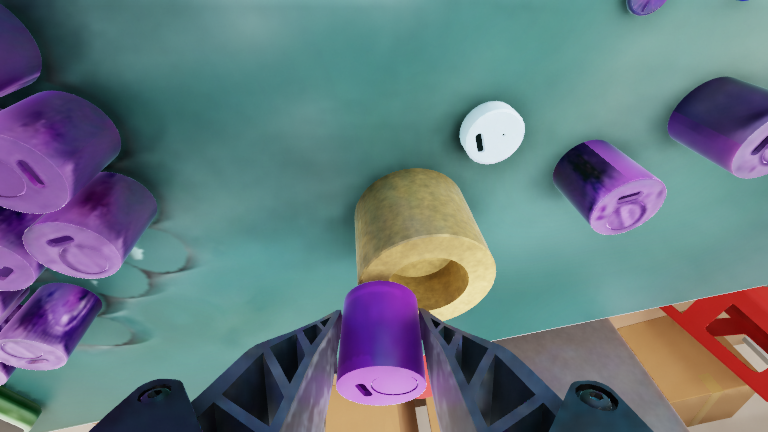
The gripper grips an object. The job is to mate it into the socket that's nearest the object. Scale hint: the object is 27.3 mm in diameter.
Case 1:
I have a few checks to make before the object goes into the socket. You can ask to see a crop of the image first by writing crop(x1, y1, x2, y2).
crop(200, 102, 530, 432)
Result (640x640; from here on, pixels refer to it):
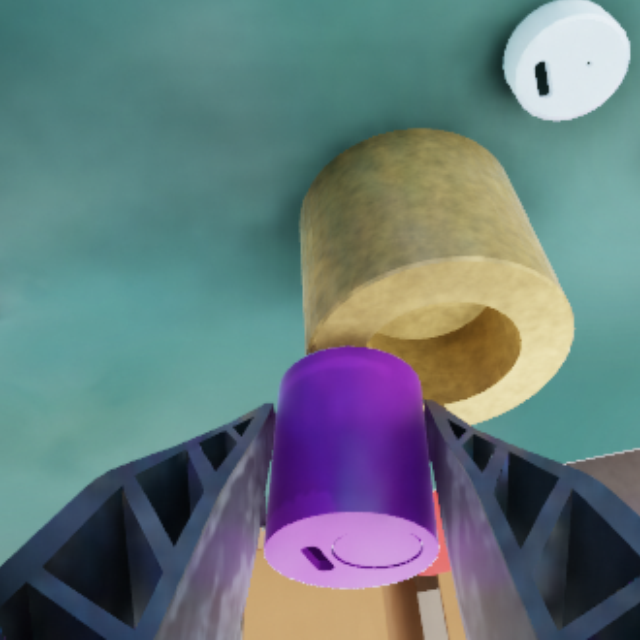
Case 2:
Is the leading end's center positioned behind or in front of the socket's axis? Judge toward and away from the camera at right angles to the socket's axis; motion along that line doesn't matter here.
Behind
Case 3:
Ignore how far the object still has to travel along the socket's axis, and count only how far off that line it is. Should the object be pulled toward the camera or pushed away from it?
pulled
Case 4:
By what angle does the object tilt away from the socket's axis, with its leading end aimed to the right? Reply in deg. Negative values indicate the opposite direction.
+5
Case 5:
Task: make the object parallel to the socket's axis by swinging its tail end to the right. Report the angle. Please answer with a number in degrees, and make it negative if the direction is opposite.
+5
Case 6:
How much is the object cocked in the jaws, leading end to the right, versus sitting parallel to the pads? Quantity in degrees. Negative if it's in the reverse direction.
0
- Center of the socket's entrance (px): [441, 358]
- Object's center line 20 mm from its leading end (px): [351, 491]
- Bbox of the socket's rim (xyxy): [361, 301, 521, 406]
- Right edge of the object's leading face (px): [421, 384]
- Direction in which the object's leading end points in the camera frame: [-0.02, -0.64, 0.77]
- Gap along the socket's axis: 2.8 mm
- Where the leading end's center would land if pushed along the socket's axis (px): [348, 379]
